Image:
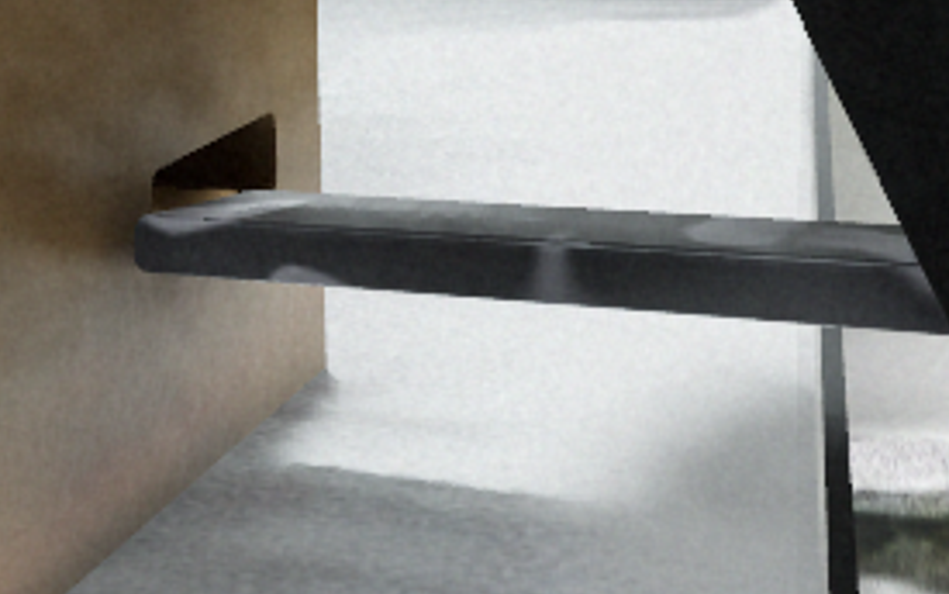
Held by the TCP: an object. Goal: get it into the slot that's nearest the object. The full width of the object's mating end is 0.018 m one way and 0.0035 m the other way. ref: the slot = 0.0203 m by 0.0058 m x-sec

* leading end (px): [194, 228]
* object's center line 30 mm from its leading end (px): [709, 262]
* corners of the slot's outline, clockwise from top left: [150, 173], [275, 109], [277, 191], [154, 266]
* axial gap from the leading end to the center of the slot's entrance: 0.8 mm
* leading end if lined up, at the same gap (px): [230, 183]
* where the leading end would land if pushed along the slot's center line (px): [182, 227]
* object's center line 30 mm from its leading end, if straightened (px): [708, 265]
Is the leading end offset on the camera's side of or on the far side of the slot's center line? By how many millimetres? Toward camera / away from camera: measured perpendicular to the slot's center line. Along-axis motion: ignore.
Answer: camera's side, 5.4 mm
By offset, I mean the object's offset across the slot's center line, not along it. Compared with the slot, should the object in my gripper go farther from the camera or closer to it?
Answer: It should go farther from the camera.
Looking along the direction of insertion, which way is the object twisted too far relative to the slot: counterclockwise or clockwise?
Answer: clockwise
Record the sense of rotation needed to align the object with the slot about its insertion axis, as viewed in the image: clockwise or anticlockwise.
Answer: anticlockwise
